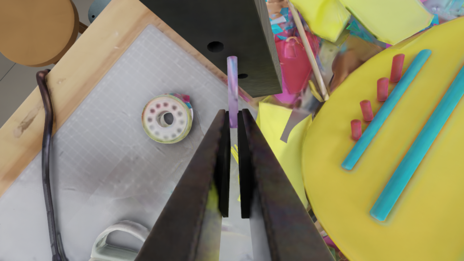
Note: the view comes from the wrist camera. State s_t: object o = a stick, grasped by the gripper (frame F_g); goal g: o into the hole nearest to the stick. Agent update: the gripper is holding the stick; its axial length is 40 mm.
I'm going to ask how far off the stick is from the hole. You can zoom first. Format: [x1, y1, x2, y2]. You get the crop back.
[190, 0, 290, 100]
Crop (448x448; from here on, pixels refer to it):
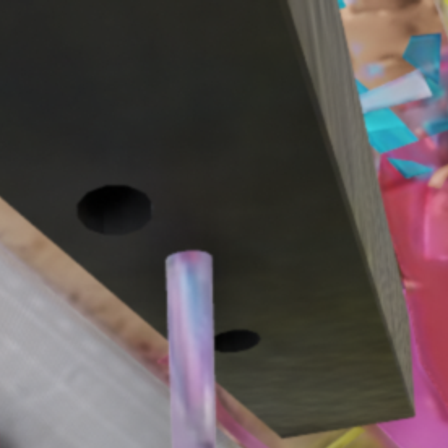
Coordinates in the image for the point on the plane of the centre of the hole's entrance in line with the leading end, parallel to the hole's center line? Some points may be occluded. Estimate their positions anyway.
(187, 232)
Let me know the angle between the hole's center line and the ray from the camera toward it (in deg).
56.4 degrees
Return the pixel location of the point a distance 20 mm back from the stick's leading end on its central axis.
(193, 418)
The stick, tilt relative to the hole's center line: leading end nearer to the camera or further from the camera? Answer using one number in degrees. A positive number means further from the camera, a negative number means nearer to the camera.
-10.8
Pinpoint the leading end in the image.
(188, 257)
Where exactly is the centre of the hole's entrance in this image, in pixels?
(115, 211)
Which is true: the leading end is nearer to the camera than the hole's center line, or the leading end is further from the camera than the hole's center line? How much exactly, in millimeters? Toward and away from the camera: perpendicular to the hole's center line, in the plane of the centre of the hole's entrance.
further, 4.5 mm
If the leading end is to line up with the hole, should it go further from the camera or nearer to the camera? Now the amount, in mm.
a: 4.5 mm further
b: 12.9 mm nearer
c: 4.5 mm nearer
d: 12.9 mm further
c
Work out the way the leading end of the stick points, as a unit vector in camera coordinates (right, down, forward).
[-0.03, -0.99, -0.14]
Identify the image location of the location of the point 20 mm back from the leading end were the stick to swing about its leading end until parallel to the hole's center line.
(195, 411)
